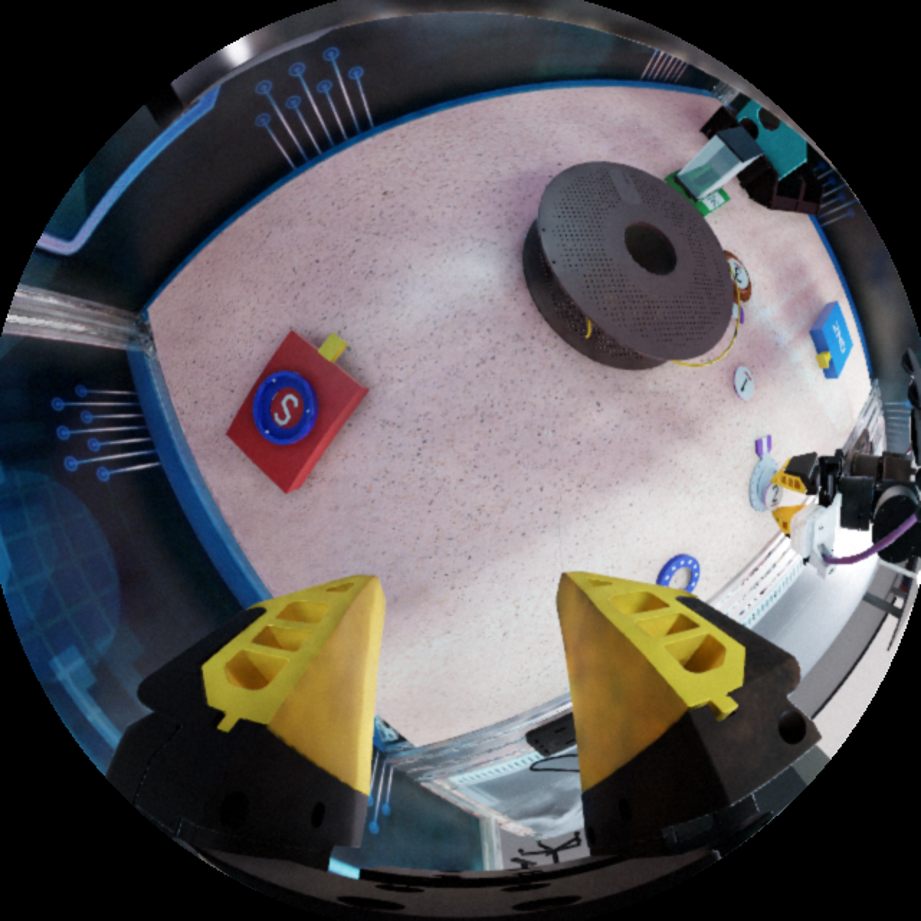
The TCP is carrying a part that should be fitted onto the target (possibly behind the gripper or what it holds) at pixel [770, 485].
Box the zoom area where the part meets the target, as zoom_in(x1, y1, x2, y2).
zoom_in(690, 400, 840, 550)
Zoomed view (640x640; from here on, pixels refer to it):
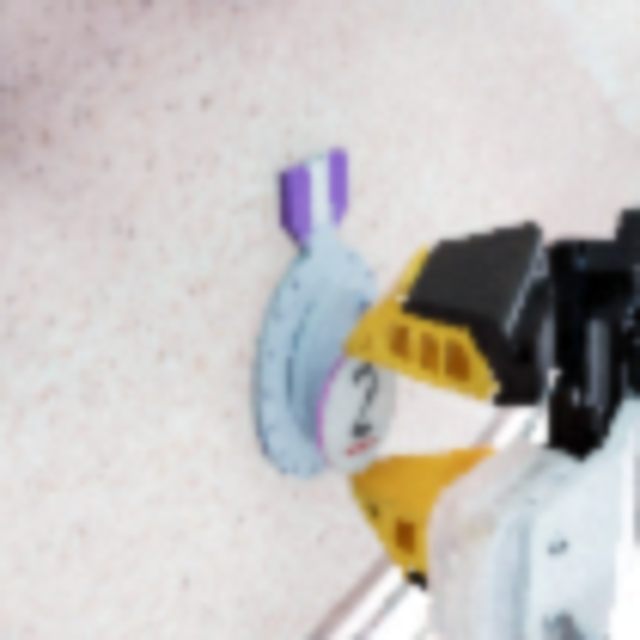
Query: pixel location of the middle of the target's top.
(344, 367)
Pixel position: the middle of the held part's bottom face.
(355, 405)
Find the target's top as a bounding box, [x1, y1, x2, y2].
[302, 287, 382, 445]
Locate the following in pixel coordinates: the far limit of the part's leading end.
(388, 414)
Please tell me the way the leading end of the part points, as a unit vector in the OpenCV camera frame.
[0.07, -0.16, 0.98]
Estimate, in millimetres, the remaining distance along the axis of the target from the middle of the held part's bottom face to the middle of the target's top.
Hard to tell at this size: about 0 to 15 mm. A closer look would help.
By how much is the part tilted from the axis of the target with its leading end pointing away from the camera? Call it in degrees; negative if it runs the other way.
4
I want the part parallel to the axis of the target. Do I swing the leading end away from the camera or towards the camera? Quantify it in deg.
towards, 4°
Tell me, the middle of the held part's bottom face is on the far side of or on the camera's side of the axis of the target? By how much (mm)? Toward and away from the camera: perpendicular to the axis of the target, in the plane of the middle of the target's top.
Unclear from this view: somewhere between 2.0 mm to the camera's side and 14.0 mm to the far side. A closer look or another angle would help.
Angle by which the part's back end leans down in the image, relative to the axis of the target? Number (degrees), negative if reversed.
3
